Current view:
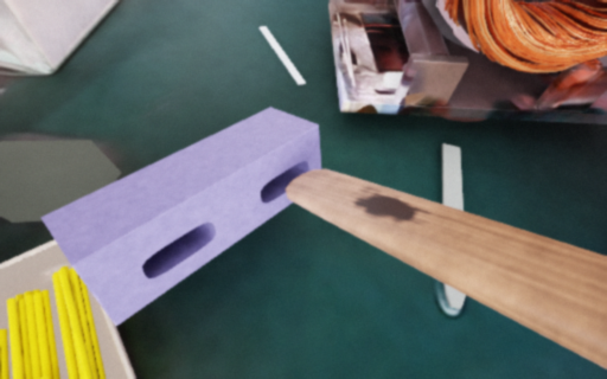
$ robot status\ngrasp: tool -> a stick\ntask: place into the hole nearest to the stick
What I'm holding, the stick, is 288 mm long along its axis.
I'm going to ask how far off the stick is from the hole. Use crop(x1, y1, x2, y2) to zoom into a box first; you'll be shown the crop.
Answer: crop(230, 80, 480, 330)
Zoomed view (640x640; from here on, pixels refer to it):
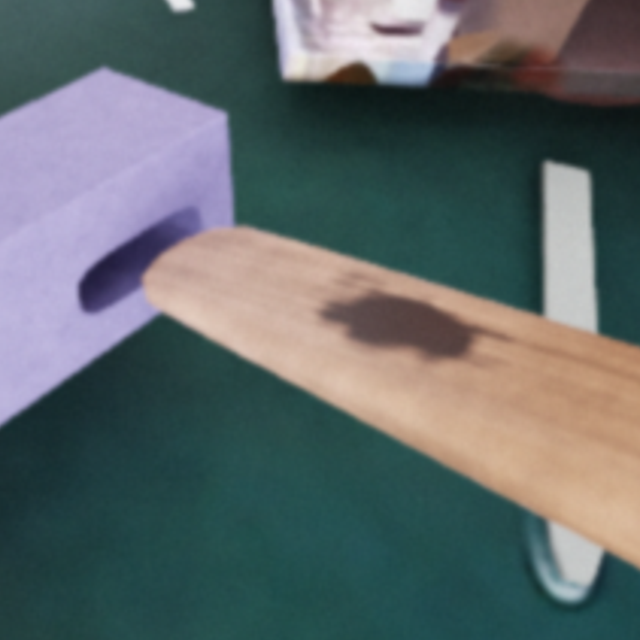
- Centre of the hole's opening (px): [143, 258]
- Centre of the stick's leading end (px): [172, 252]
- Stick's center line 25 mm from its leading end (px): [297, 304]
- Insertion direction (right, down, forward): [-0.71, -0.38, 0.59]
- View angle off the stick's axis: 48°
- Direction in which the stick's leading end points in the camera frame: [-0.70, -0.30, 0.65]
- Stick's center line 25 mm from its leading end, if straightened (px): [298, 317]
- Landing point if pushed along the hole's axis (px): [141, 236]
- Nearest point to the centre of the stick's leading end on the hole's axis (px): [173, 274]
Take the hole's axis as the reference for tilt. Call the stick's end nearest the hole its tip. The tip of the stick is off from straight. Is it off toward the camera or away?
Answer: away
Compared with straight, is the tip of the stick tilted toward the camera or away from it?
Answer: The tip is tilted 4° away from the camera.
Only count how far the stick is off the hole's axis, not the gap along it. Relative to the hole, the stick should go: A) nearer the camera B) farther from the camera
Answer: B
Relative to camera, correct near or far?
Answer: Far
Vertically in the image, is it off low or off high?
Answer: High
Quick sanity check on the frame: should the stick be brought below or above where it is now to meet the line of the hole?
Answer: Below
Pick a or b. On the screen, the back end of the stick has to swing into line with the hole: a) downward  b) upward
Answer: a
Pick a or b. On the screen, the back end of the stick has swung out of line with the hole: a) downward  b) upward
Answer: b
